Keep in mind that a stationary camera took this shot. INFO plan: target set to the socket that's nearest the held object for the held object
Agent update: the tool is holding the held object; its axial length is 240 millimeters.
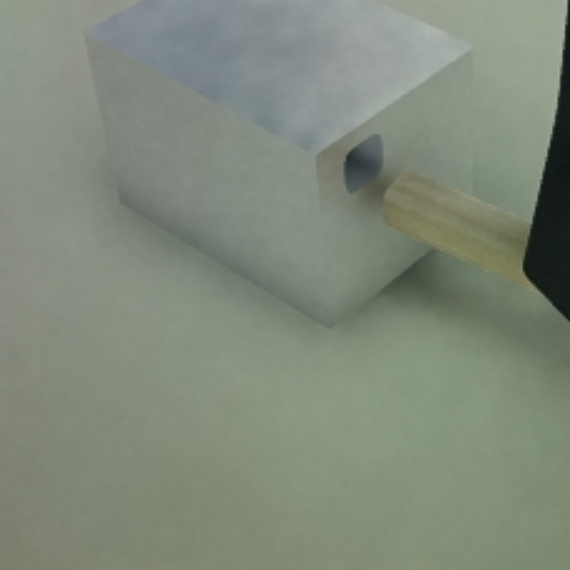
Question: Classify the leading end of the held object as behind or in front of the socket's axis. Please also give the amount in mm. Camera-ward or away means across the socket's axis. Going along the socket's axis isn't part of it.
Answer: behind, 8 mm
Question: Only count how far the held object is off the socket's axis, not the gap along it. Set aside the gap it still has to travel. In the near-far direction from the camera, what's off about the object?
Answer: It's too far from the camera.
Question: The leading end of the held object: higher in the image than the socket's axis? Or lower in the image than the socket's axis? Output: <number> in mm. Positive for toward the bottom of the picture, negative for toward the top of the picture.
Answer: 2
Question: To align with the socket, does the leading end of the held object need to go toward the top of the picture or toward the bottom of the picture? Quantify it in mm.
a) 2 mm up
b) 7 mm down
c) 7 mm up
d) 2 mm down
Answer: a
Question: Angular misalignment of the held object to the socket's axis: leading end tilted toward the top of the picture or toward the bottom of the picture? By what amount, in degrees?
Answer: down, 4°
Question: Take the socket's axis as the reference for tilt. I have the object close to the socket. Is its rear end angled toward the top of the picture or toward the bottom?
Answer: Top
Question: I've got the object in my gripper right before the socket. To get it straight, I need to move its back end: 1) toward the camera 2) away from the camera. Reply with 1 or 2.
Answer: 1
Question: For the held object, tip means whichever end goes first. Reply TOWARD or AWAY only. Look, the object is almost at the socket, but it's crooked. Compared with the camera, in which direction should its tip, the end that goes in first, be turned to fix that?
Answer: AWAY
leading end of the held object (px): (395, 196)
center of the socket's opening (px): (363, 163)
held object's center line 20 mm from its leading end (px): (509, 246)
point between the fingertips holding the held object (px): (567, 276)
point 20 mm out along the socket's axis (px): (469, 219)
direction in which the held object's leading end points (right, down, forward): [-0.87, -0.37, 0.32]
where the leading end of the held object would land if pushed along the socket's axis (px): (383, 190)
